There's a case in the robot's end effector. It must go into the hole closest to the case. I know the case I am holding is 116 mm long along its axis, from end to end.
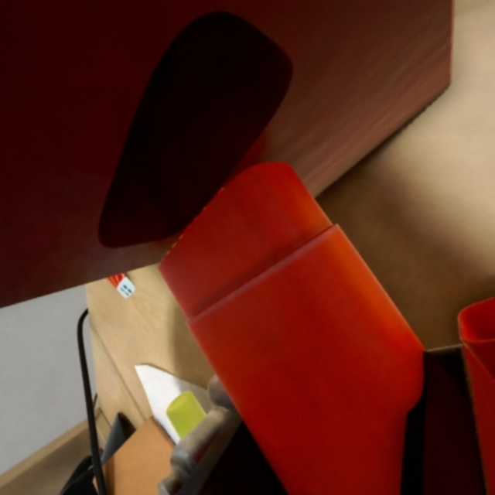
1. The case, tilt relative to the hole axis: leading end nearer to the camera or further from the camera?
nearer

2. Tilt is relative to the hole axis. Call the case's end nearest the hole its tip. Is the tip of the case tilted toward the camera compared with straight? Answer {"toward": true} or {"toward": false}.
{"toward": true}

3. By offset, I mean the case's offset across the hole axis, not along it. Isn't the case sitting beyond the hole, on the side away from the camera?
Yes

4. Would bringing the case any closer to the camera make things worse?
No

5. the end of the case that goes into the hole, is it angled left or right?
left
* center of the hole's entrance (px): (183, 175)
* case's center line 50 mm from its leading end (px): (345, 427)
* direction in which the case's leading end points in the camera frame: [-0.54, -0.83, 0.12]
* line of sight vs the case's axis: 75°
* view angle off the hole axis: 57°
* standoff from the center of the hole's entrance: 4.0 mm
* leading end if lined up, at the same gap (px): (194, 195)
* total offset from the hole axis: 16.6 mm
